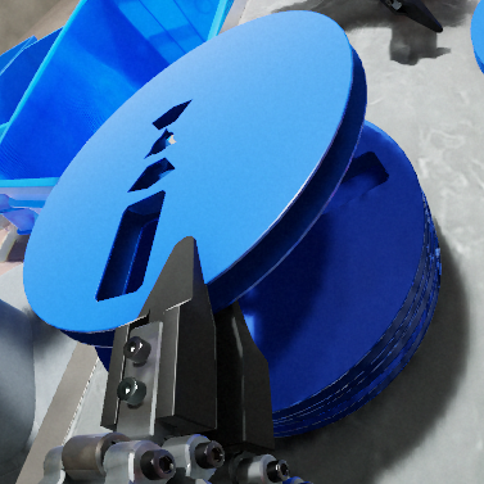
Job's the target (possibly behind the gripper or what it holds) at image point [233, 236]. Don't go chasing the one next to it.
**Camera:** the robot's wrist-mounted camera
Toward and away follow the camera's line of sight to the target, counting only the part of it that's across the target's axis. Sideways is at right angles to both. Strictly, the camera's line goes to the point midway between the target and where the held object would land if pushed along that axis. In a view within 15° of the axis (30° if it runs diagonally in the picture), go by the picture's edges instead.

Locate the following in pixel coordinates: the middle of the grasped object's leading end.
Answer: (178, 160)
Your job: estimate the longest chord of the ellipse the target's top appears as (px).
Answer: 370 px
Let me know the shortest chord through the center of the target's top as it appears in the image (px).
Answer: 276 px
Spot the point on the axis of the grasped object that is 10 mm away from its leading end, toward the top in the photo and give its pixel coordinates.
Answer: (164, 145)
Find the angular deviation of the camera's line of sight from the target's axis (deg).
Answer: 44.7°
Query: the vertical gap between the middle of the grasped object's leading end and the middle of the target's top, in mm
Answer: 44.4 mm
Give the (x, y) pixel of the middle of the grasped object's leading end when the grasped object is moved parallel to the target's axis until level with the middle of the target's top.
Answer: (225, 218)
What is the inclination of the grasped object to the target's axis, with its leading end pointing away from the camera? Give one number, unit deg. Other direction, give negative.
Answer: -7.1
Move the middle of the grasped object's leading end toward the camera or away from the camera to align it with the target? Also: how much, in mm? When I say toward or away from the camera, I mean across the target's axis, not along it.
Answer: Toward, 13.6 mm
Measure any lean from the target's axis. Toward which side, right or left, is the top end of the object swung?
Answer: left
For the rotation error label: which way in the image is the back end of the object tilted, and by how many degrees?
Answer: Left, 4.9°
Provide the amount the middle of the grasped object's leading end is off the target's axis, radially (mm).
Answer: 14.0 mm
